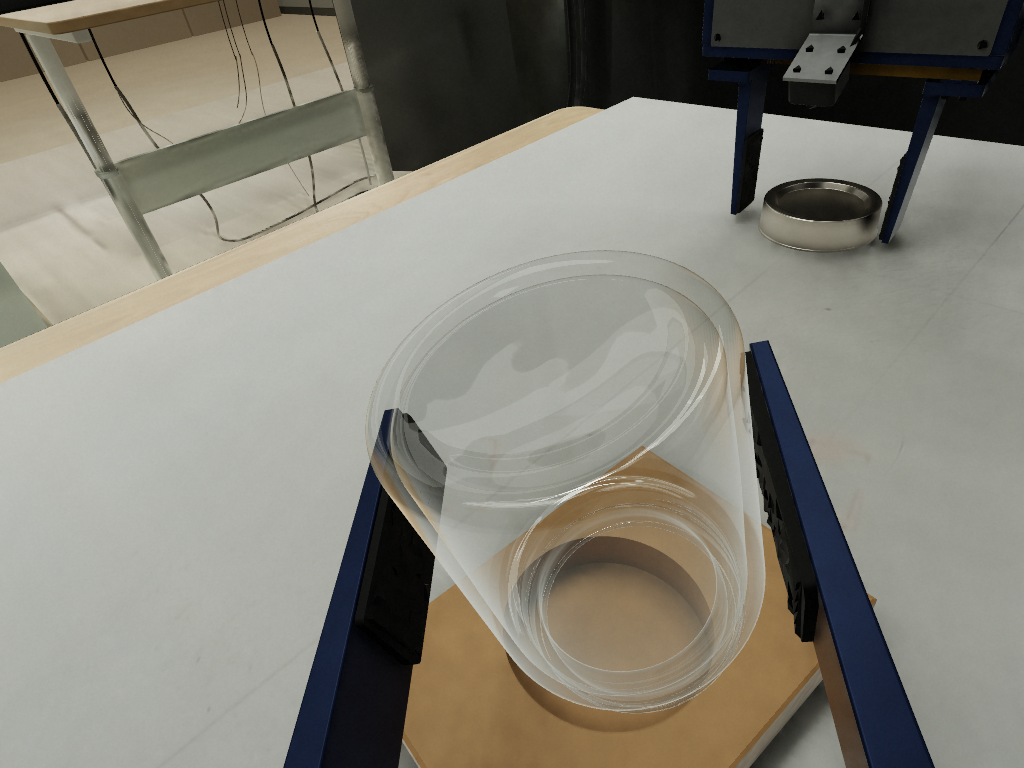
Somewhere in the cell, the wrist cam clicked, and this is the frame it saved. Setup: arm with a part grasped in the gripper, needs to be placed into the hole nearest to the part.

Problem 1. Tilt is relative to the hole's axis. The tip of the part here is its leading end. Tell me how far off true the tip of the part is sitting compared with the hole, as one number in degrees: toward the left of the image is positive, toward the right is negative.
-11°
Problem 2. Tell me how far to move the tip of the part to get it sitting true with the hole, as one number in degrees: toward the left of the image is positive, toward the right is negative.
11°
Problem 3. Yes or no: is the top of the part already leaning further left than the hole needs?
yes
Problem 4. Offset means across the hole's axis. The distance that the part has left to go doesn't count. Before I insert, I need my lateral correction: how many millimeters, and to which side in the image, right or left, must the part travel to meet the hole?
9 mm, left
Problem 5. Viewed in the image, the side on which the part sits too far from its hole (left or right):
Right
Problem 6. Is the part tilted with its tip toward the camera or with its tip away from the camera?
It's tilted 5° with its tip away from the camera.
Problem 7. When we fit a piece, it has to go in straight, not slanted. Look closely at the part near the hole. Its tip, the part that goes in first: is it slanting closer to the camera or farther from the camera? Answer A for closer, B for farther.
B
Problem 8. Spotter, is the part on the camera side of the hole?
Yes
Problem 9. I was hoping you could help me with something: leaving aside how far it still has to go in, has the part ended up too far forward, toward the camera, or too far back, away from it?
forward
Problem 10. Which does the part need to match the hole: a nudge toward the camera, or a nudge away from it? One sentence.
It needs a nudge away from the camera.
